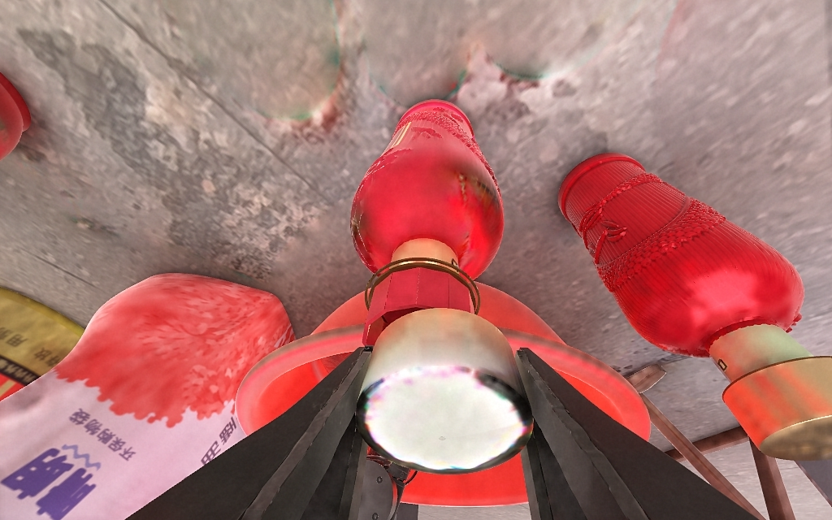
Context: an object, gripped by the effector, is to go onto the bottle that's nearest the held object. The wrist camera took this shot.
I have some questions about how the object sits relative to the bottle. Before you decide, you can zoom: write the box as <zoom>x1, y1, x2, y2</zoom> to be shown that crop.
<zoom>300, 190, 590, 480</zoom>
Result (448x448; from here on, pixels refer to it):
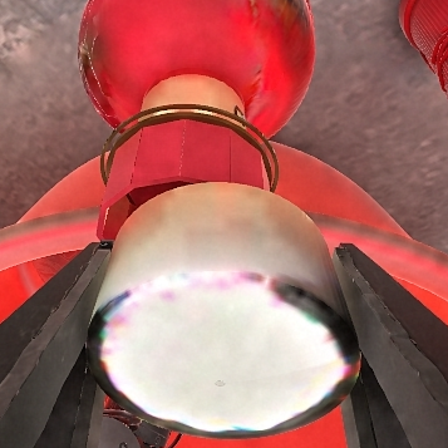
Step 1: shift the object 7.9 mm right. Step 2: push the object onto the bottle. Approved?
Not yet. That move goes the wrong way. Tilt the object's tail end 10° farther from the camera, pivoting on its leading end. Shift the object 7.9 mm left. Then push it straight on.
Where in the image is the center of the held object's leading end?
[219, 266]
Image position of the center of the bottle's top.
[184, 238]
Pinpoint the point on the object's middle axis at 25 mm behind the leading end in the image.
[219, 384]
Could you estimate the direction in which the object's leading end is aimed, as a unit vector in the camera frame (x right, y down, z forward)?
[0.08, -0.47, 0.88]
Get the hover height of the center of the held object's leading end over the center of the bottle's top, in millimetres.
6.4 mm
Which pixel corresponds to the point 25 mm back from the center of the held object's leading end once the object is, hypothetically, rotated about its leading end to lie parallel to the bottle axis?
[218, 397]
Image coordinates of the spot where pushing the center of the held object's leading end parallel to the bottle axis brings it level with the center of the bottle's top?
[219, 240]
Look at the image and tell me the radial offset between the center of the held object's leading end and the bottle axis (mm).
7.9 mm
